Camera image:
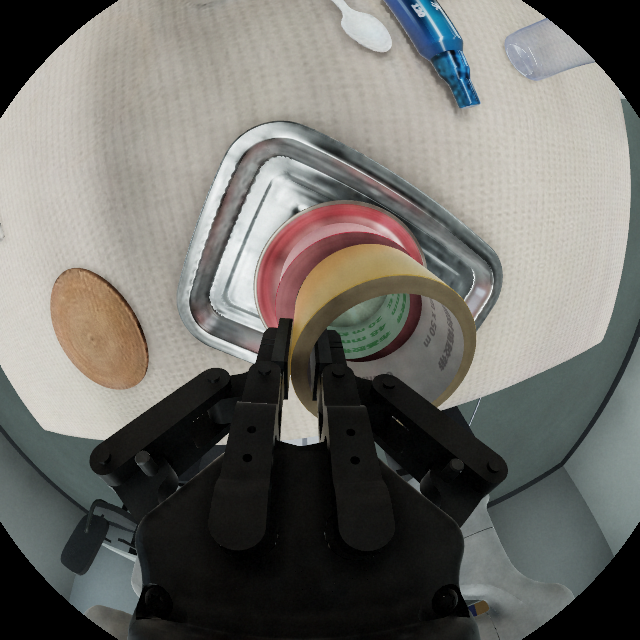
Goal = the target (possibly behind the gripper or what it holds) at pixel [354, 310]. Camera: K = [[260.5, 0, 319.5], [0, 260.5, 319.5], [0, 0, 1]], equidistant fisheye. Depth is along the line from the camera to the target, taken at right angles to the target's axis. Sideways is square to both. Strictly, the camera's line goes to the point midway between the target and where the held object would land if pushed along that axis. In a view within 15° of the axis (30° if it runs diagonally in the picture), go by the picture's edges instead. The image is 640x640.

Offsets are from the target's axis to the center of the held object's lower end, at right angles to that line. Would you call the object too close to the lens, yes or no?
No
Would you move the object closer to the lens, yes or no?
Yes
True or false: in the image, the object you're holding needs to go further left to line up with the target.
True
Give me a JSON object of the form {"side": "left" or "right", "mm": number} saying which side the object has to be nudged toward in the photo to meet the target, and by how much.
{"side": "left", "mm": 6}
